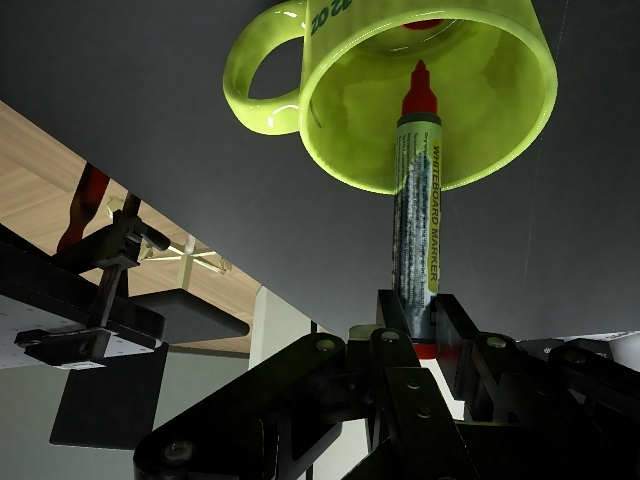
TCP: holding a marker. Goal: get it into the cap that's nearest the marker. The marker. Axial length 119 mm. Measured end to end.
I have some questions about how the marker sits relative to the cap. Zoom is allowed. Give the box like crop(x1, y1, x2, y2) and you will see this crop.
crop(330, 0, 500, 170)
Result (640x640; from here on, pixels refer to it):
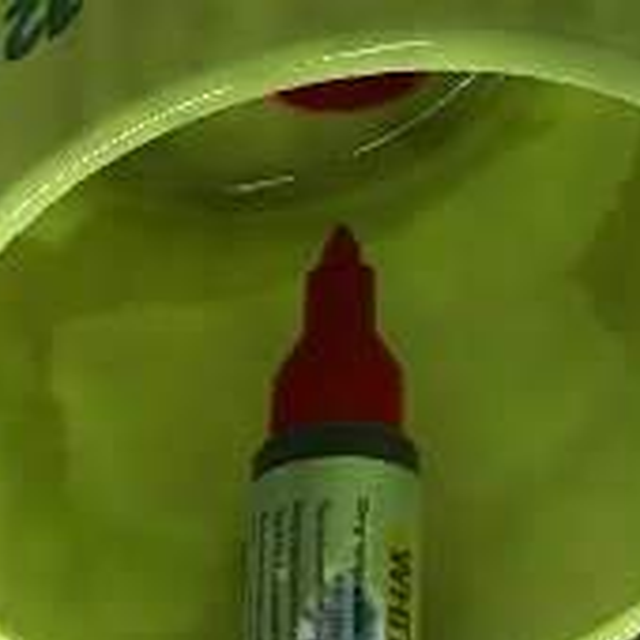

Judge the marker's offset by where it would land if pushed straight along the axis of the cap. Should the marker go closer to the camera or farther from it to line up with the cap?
Closer

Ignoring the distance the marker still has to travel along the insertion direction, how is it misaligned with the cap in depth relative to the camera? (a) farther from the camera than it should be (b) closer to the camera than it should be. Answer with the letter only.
a

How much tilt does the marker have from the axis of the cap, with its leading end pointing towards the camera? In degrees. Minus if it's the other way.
-11

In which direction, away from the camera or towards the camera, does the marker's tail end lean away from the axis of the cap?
towards

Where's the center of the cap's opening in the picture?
(344, 78)

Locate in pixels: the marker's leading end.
(341, 225)

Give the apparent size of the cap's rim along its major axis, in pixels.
147 px

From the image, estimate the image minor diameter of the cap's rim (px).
65 px

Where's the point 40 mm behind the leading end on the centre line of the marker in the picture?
(332, 576)

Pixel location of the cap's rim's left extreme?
(271, 84)

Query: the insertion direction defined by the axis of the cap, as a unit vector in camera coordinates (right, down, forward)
[0.01, -1.00, -0.04]

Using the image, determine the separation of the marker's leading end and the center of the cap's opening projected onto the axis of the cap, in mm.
14 mm

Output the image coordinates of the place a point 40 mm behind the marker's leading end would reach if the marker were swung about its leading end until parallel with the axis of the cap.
(332, 593)

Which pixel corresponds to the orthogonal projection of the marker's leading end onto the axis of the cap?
(341, 208)

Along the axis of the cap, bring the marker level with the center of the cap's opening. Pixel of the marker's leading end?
(344, 98)
